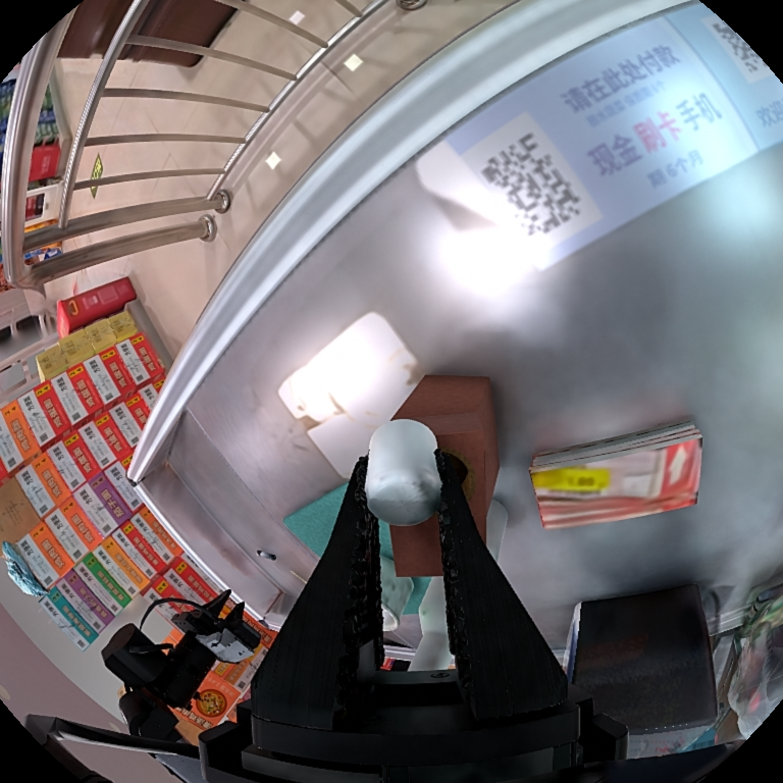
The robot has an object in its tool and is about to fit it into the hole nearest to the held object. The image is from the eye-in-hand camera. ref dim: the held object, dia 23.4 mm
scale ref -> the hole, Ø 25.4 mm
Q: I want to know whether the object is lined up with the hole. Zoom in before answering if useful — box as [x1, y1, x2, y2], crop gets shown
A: [280, 330, 500, 550]
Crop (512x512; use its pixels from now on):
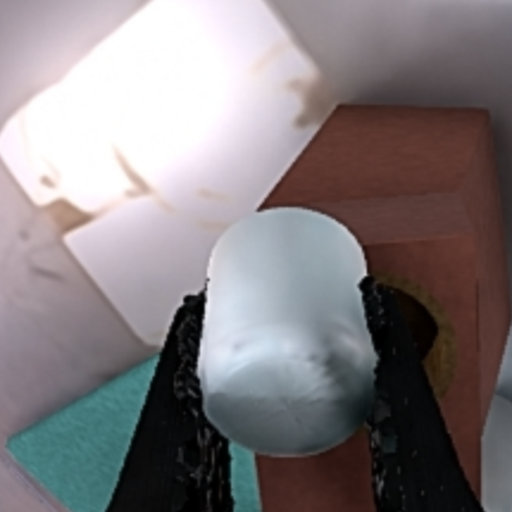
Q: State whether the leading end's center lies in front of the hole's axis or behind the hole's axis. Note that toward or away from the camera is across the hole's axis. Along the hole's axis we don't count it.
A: in front
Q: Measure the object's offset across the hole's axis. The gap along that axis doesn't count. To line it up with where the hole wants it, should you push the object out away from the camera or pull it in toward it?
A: Push out
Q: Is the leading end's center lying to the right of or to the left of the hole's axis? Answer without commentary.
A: left
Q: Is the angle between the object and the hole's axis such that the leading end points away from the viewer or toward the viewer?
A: toward
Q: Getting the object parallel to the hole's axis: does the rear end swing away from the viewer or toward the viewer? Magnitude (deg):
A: 18.5 degrees toward
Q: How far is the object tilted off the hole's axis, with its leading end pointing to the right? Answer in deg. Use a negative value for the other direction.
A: -10.3
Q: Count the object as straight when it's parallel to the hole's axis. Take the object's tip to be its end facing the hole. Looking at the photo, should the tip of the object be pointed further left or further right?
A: It should be pointed further right.
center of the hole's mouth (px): (366, 356)
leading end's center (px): (287, 273)
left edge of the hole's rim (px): (289, 340)
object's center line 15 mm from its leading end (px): (287, 341)
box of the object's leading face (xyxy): [209, 207, 365, 331]
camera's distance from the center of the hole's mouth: 13.2 cm
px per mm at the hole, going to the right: 6.1
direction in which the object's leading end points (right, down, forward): [0.03, -0.47, 0.88]
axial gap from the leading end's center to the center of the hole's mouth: 7.3 mm
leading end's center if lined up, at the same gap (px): (364, 375)
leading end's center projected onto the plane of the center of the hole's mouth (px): (293, 259)
